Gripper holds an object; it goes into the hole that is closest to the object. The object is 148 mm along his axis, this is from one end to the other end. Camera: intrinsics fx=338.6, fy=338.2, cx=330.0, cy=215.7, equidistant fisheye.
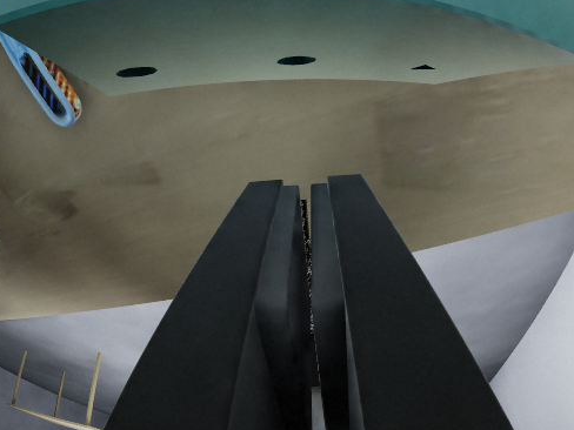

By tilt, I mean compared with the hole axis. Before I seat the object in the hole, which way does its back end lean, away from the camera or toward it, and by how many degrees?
Away from the camera, by 5 degrees.
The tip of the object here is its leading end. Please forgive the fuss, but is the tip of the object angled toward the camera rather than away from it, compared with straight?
Yes
